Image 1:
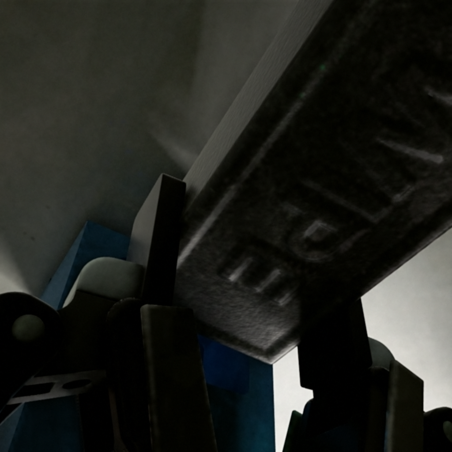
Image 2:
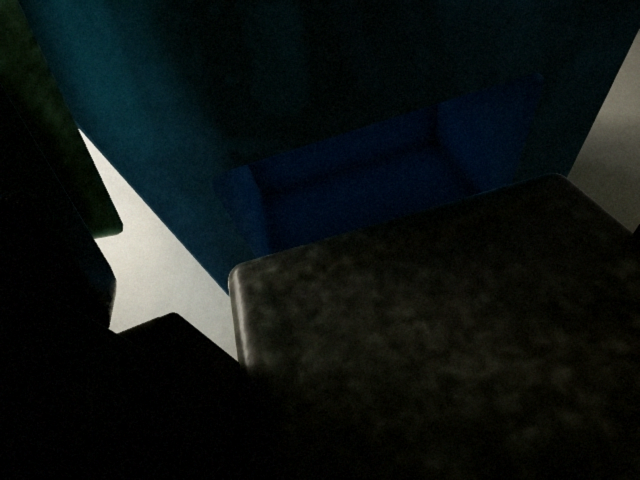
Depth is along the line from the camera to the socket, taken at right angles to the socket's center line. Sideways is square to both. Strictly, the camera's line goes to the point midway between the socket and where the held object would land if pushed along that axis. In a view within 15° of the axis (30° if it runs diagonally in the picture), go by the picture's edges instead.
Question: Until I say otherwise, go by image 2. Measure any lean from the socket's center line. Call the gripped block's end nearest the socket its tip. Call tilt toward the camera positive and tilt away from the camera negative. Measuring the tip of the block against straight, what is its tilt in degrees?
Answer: +2°
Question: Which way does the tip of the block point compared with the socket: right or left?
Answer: Left
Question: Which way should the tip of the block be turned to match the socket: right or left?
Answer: Right
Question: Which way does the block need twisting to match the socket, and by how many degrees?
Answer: Counterclockwise, 6°
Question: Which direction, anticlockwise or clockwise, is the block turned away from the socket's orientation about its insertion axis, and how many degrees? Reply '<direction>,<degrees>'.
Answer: clockwise,6
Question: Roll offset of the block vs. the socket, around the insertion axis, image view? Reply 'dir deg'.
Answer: cw 6
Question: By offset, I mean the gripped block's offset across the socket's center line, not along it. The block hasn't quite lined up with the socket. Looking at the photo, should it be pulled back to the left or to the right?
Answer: It should be pulled back to the right.
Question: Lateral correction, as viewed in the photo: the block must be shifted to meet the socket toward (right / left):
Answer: Right
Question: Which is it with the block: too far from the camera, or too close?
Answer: Too far from the camera, 5 mm.
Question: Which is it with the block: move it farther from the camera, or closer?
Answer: Move it closer to the camera, 5 mm.
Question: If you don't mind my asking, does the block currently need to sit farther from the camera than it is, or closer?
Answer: closer
